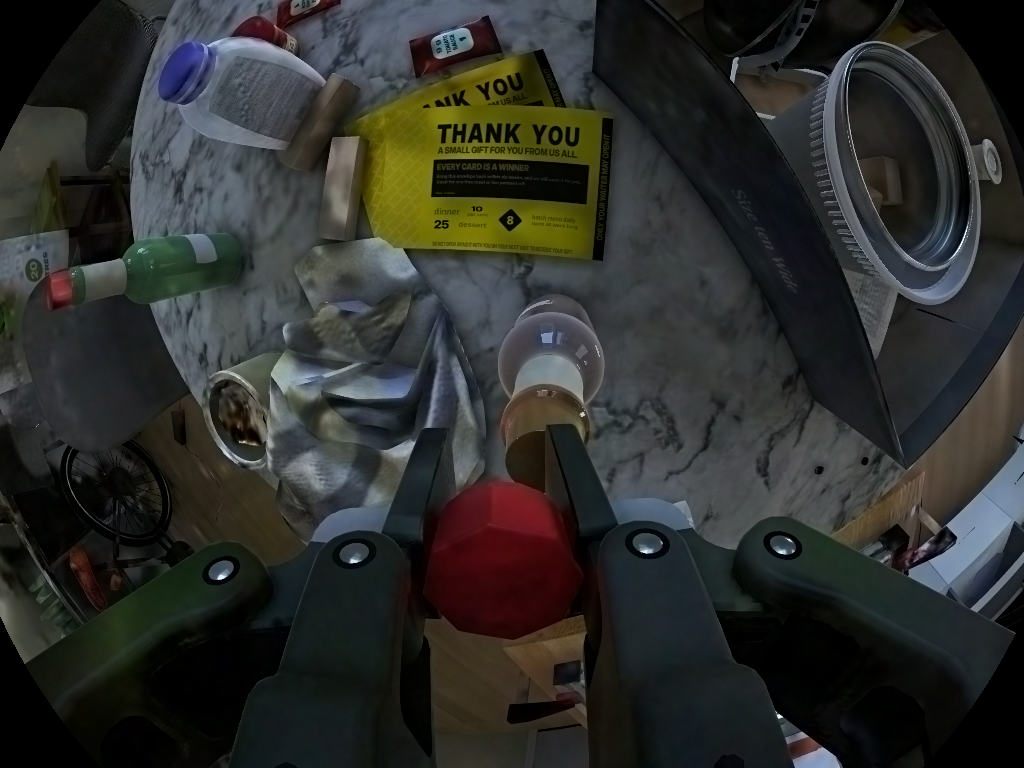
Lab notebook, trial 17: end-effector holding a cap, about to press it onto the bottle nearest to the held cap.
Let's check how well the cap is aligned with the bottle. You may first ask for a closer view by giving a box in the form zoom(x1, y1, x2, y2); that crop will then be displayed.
zoom(400, 370, 740, 710)
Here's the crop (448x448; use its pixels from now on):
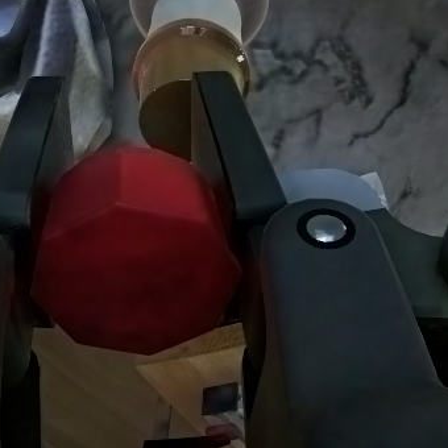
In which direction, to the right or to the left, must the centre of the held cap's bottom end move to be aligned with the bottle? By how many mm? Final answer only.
5.7 mm right
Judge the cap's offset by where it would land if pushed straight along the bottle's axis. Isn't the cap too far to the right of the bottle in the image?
No
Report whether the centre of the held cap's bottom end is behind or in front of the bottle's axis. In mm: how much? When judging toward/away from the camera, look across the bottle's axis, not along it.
0.6 mm in front
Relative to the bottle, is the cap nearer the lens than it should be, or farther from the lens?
Nearer
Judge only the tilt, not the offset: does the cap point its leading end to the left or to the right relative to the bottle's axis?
Left
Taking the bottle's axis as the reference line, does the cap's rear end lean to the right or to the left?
Right
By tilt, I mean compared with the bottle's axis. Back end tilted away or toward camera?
toward
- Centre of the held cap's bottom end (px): [133, 222]
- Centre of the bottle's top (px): [186, 123]
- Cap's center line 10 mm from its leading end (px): [134, 266]
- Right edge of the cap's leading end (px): [218, 228]
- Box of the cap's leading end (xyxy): [48, 146, 218, 285]
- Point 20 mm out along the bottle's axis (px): [179, 189]
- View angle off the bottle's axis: 31 degrees
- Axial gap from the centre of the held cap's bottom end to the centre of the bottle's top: 29.8 mm
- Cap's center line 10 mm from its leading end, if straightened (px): [122, 274]
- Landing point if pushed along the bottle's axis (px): [156, 115]
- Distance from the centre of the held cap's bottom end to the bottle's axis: 5.8 mm
